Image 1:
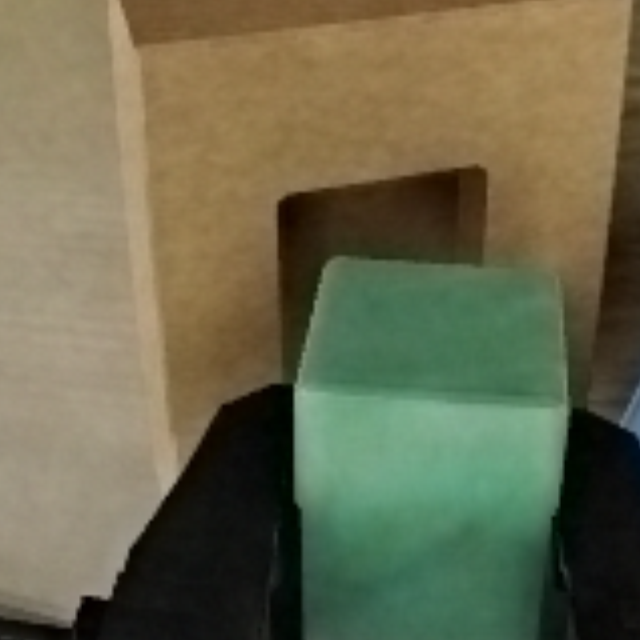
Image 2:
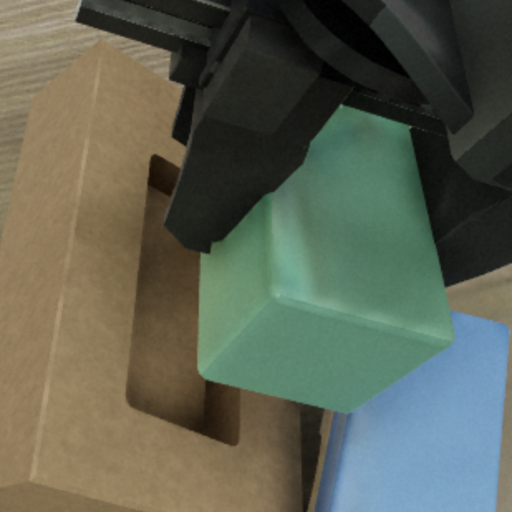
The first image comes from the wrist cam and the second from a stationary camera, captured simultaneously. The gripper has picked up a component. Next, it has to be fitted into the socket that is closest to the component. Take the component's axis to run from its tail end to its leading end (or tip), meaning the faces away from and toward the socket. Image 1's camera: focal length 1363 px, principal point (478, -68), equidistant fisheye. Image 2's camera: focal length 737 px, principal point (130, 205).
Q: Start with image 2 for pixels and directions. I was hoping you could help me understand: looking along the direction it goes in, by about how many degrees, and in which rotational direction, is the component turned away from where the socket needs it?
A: 2° clockwise
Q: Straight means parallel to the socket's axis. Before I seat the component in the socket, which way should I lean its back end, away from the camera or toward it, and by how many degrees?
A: Away from the camera, by 15 degrees.
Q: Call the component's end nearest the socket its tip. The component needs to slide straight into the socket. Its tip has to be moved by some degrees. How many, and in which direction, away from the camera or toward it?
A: 15 degrees, toward the camera.
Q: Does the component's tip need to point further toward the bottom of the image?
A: No
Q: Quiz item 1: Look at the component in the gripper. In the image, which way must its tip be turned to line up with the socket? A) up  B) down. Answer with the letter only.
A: A
